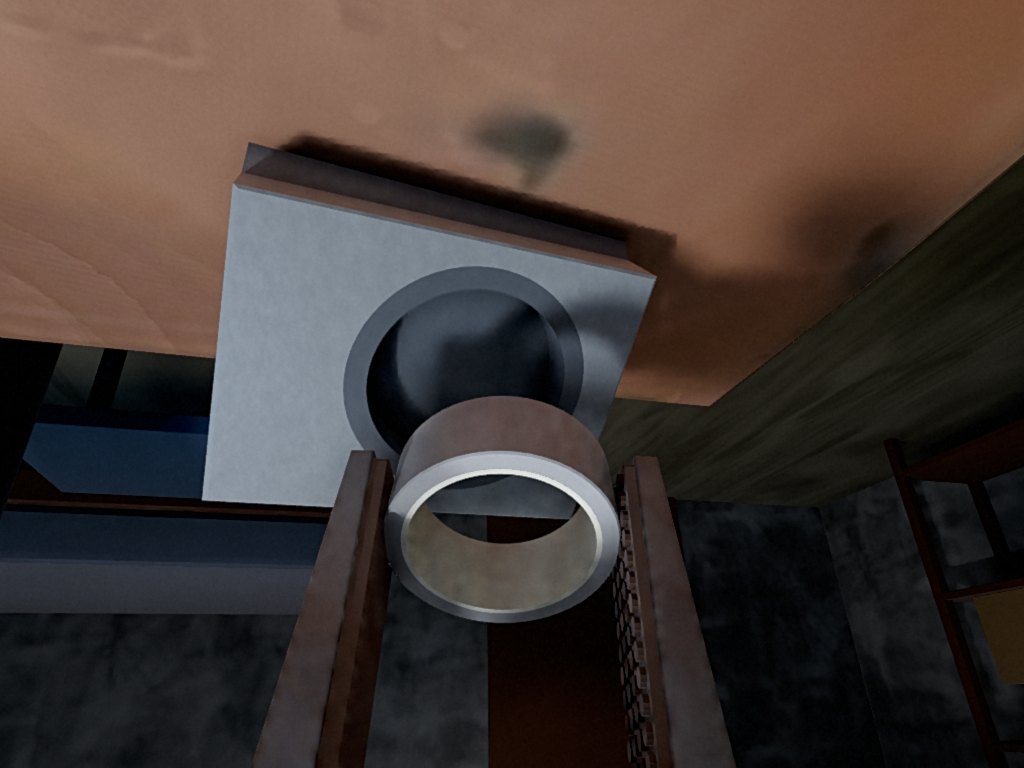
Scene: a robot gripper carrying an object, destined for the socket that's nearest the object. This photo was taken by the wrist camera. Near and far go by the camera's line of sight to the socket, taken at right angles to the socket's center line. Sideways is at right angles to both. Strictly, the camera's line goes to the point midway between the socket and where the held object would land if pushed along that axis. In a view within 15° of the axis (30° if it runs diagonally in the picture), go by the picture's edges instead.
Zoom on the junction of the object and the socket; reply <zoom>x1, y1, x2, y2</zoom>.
<zoom>170, 180, 680, 690</zoom>
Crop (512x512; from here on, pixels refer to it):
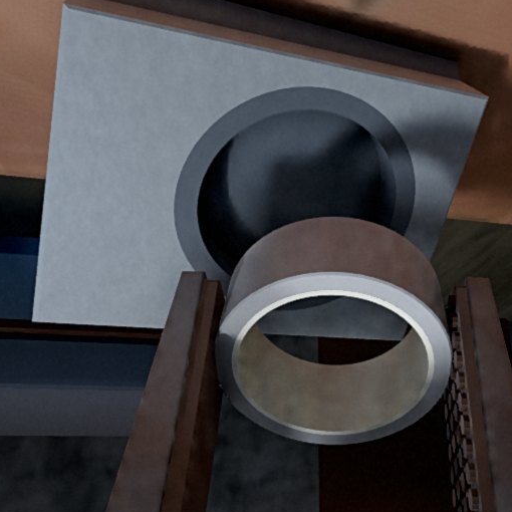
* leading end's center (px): [334, 304]
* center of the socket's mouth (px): [300, 207]
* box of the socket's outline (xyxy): [197, 109, 396, 293]
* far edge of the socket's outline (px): [336, 281]
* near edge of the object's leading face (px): [293, 221]
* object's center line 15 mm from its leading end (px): [333, 355]
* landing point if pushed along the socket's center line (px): [314, 261]
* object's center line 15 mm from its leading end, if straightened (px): [355, 347]

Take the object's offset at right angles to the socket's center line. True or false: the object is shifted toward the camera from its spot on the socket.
False

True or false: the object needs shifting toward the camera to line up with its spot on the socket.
True

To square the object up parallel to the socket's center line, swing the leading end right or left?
left

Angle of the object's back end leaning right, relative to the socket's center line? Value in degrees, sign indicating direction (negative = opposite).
-18
